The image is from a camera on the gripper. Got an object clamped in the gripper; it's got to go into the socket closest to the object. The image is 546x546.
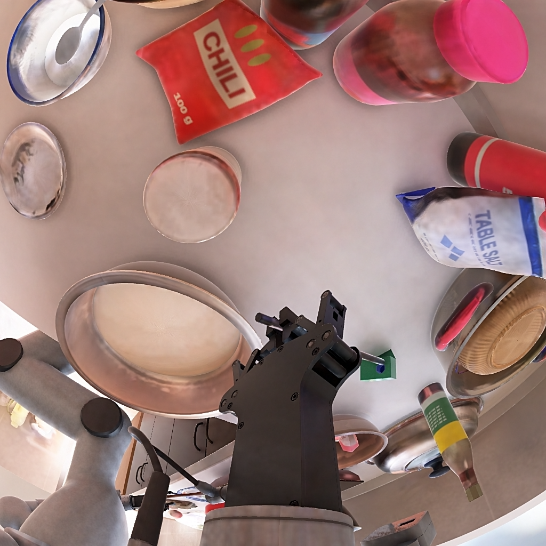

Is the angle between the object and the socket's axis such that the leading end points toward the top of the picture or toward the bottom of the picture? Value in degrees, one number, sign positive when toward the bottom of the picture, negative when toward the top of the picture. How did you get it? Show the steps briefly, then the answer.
Leading end at (382, 362)
50 mm back along its center line: (369, 357)
If it were straight, that would be at (369, 356)
The difference has a component of 1.2 px toward the bottom of the picture
At about 0.82 px/mm, that's 1.2 / 0.82 = 1.5 mm
Its tail end leans asin(1.5 / 50) = 2° that way, so its leading end points toward the top of the picture
Final answer: -2
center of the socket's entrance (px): (380, 368)
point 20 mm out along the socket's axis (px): (375, 366)
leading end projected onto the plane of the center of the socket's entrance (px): (382, 362)
